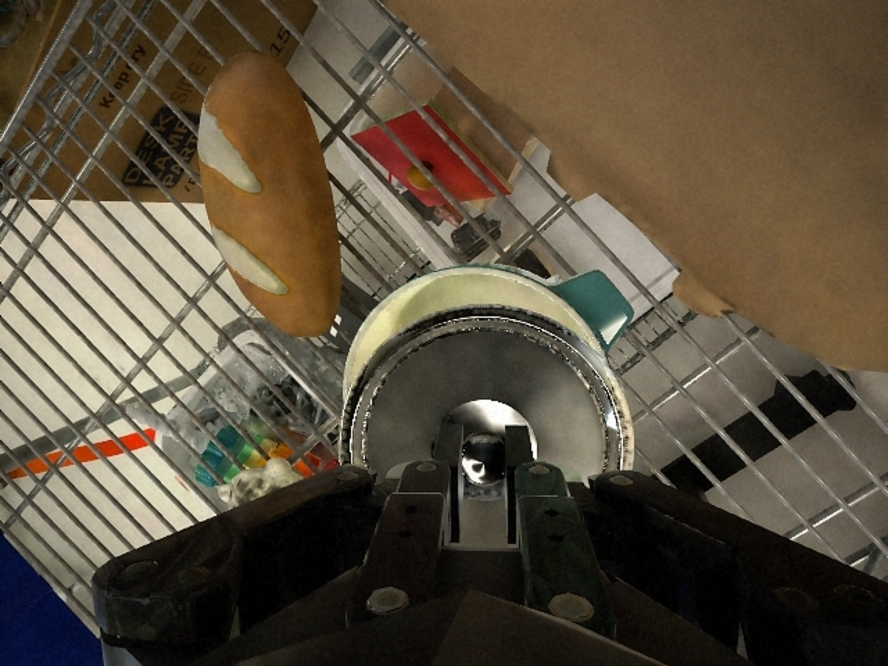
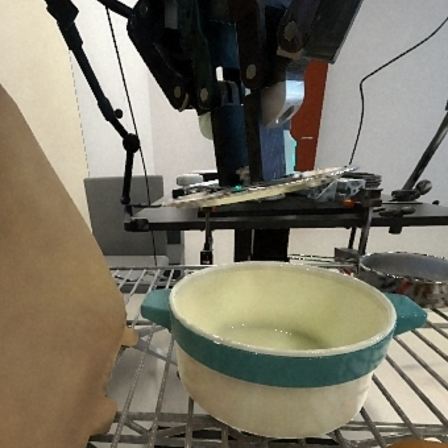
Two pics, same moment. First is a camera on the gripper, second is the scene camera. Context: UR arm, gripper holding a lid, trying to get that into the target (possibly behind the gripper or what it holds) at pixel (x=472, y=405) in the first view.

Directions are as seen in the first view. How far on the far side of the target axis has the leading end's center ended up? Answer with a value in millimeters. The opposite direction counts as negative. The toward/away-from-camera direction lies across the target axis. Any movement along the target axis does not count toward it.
-11.2
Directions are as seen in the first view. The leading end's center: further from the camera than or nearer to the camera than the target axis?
nearer
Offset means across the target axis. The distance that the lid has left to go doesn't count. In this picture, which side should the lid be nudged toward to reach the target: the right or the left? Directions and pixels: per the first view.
It should be nudged toward the left.
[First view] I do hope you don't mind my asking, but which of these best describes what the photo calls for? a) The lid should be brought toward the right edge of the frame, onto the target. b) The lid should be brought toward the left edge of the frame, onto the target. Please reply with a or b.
b
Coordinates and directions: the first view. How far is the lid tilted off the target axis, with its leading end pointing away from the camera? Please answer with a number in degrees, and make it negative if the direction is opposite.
6
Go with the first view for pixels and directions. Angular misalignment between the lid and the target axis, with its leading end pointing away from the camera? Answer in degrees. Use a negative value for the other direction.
6
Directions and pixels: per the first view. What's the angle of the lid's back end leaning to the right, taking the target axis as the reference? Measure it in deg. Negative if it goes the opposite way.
7
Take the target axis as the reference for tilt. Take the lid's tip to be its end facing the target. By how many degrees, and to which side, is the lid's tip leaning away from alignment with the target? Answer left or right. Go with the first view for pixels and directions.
7 degrees, left
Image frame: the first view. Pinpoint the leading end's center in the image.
(483,446)
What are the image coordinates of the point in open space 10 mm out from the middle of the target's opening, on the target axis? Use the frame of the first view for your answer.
(468,413)
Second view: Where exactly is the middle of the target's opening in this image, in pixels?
(271,292)
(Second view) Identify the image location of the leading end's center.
(252,192)
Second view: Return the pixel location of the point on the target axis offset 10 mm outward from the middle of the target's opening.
(273,277)
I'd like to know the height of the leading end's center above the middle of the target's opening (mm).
57.7 mm
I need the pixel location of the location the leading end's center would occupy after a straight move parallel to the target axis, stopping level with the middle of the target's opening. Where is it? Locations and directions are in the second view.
(246,290)
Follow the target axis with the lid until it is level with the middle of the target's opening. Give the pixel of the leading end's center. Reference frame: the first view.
(501,392)
